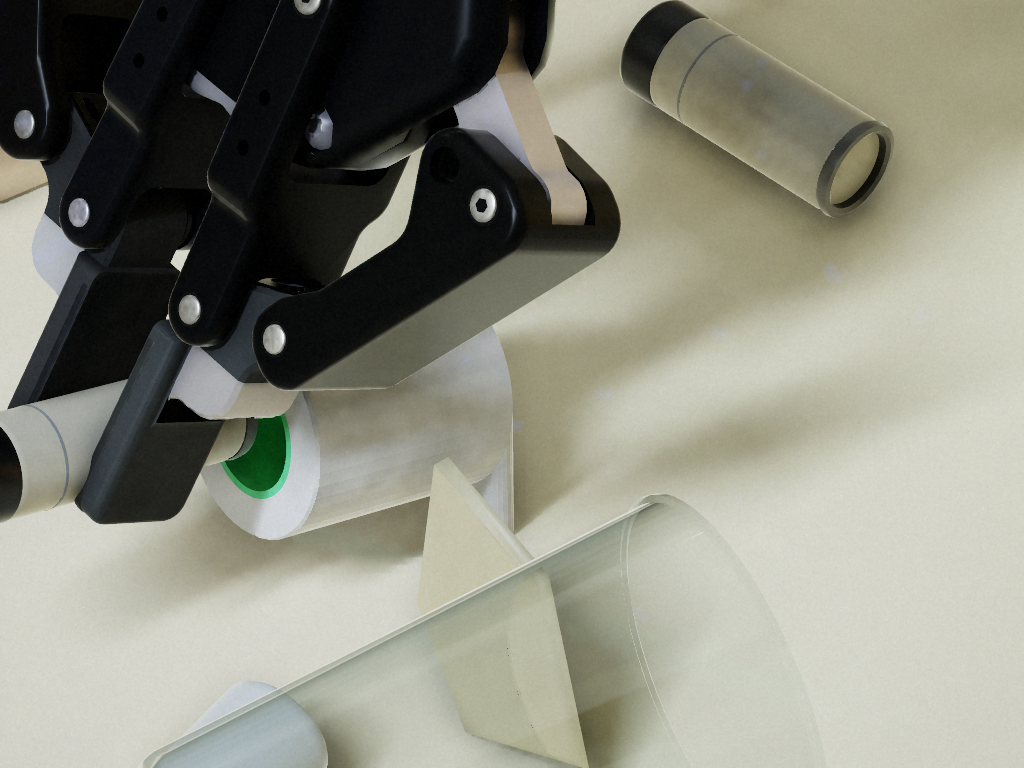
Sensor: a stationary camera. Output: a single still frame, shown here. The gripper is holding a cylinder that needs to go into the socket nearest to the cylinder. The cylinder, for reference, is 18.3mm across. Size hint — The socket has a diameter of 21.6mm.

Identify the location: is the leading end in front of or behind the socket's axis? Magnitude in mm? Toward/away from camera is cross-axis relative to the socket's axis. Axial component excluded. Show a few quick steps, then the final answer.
Leading end at (226, 407), socket at (249, 431)
Gap along the axis ≈ 4.3 mm
Pushed straight in, it lands at (245, 402)
Its miss has a component of 4.2 px toward the viewer
Scale that way ≈ 3.17 px/mm
Offset = 4.2 / 3.17 = 1.3 mm
Final answer: in front, 1.3 mm
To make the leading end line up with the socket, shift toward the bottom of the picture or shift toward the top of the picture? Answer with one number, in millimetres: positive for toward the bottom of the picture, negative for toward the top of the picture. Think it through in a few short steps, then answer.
Leading end at (226, 407), socket at (249, 431)
Gap along the axis ≈ 4.3 mm
Pushed straight in, it lands at (245, 402)
Its miss has a component of 29.4 px toward the top of the picture
Scale that way ≈ 5.68 px/mm
Offset = 29.4 / 5.68 = 5.2 mm
Final answer: 5.2
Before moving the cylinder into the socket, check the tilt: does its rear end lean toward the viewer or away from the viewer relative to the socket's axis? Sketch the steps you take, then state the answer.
If it were straight, the cylinder would be seen about 56° from end-on
It's seen about 53° from end-on
Its rear end leans 56 - 53 = 3° toward the viewer, so its leading end points away from the viewer
Final answer: toward
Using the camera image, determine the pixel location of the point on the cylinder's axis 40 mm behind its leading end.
(43, 455)
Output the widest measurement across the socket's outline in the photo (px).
122 px
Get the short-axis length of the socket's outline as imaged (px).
68 px
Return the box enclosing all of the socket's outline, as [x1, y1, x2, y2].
[213, 371, 286, 491]
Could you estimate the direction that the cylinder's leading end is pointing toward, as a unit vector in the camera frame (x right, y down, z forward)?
[0.72, -0.20, 0.66]
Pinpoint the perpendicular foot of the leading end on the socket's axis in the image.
(229, 436)
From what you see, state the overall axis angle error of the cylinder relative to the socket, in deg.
4°
